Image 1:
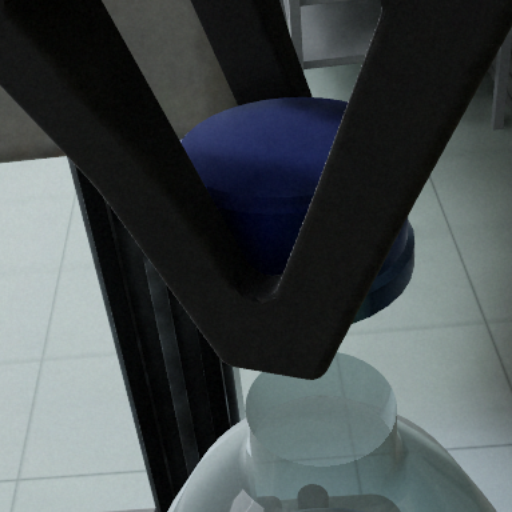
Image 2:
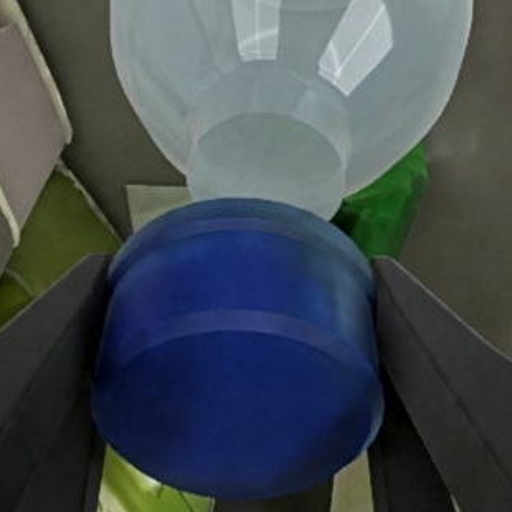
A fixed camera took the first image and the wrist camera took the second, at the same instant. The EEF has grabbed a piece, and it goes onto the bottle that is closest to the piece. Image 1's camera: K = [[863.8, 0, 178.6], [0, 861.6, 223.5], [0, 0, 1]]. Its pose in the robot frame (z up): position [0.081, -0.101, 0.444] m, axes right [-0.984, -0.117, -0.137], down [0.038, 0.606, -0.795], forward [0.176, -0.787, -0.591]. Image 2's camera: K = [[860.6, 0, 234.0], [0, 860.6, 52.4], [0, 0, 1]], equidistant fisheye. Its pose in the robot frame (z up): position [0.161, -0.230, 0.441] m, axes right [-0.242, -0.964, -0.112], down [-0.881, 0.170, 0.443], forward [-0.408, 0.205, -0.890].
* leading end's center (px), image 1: (293, 259)
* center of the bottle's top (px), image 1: (319, 404)
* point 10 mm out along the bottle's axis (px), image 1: (317, 364)
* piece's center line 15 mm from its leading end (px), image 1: (288, 173)
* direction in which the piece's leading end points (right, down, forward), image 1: [0.12, 0.84, 0.52]
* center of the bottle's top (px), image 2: (265, 181)
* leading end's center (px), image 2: (240, 307)
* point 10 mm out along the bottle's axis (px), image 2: (260, 218)
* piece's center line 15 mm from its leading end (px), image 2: (237, 392)
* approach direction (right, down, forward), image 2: [0.11, -0.44, 0.89]
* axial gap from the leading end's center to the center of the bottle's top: 32.8 mm
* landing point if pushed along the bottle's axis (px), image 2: (262, 167)
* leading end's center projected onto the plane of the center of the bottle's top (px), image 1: (304, 404)
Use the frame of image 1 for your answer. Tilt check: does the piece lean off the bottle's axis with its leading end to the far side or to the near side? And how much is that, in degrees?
5 degrees to the near side
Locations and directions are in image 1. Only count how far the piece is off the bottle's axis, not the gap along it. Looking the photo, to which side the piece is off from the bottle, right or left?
Left
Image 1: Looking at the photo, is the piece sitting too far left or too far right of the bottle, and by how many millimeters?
Too far left, 2.7 mm
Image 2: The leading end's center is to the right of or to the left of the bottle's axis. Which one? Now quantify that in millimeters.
0.8 mm left
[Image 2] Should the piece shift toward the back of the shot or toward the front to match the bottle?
Toward the back
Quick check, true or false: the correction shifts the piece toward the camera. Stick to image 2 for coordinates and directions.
False
